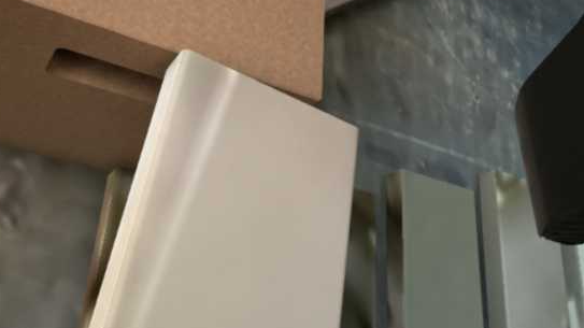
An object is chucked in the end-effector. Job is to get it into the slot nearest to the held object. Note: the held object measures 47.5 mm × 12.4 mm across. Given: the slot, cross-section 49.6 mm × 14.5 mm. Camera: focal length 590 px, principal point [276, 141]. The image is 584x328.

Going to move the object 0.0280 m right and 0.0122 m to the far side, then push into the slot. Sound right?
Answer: No. That move goes the wrong way. Swing the object's back end 6.4 degrees right and 5.7 degrees to the far side, pivoting on its leading end. Shift the object 0.0280 m left and 0.0122 m to the far side. Then push it straight in.

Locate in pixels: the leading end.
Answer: [266, 101]

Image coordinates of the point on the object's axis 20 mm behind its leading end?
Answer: [251, 176]

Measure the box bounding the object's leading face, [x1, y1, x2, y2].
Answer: [164, 46, 362, 146]

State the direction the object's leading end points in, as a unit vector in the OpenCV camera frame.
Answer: [0.15, -0.86, 0.49]

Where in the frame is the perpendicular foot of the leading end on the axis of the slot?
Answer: [148, 108]

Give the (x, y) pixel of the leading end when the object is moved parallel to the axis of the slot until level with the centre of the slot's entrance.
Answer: [267, 81]

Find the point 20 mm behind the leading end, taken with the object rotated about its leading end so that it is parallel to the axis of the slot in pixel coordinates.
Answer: [260, 181]
